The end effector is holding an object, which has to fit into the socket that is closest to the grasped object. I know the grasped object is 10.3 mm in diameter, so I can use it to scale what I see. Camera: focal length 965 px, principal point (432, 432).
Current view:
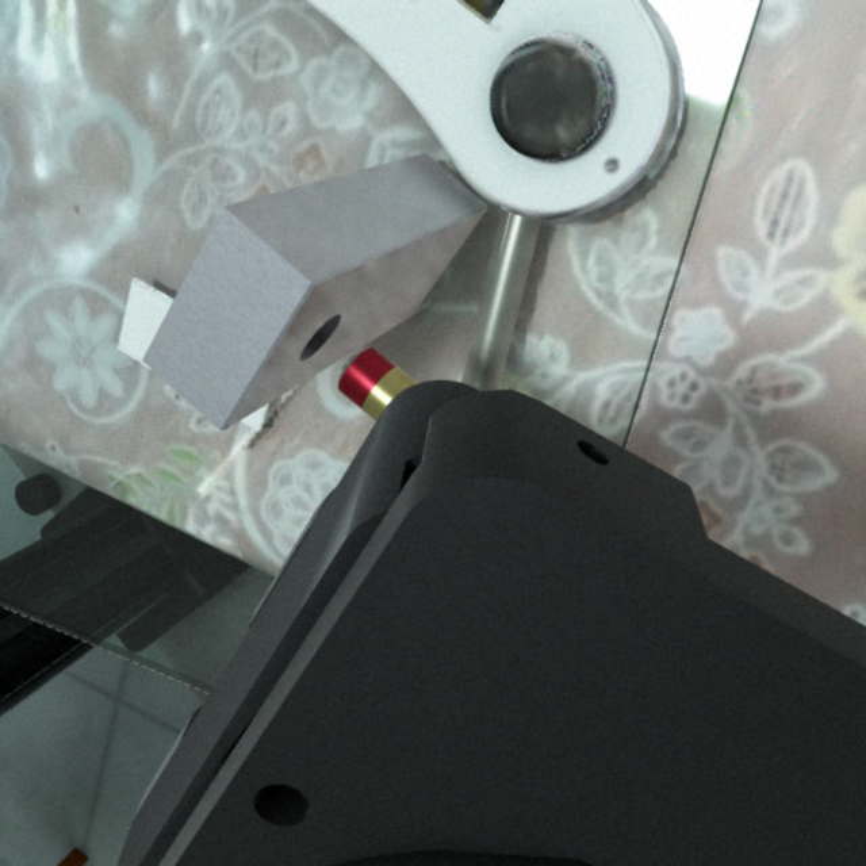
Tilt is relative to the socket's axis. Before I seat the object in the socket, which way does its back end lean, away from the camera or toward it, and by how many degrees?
Toward the camera, by 4 degrees.
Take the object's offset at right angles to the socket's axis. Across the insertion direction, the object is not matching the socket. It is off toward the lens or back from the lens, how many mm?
Toward the lens, 5 mm.
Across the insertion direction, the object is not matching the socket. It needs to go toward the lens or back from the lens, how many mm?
Back from the lens, 5 mm.
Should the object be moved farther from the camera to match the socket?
Yes
